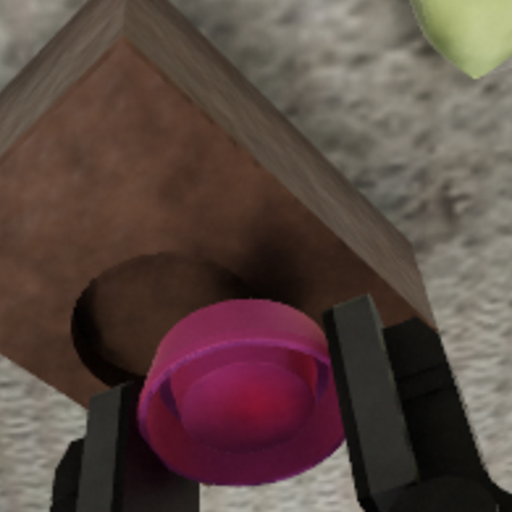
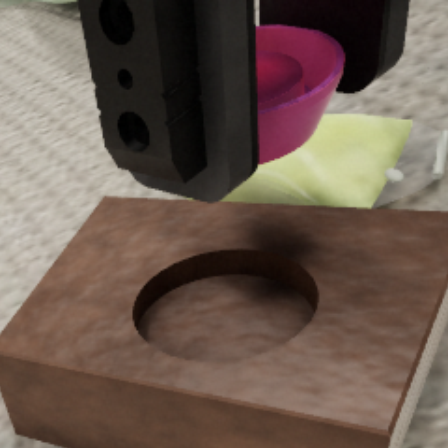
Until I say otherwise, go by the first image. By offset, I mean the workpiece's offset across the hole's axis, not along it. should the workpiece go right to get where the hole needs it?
no
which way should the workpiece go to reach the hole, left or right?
left
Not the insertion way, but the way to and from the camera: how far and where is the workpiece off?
14 mm too close to the camera
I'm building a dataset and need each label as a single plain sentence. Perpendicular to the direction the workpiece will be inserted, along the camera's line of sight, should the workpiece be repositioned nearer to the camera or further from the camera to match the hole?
It should be repositioned further from the camera.
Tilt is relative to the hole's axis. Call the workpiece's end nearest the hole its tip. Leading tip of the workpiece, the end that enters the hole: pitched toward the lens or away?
Toward the lens
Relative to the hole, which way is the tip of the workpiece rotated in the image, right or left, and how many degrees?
Left, 2 degrees
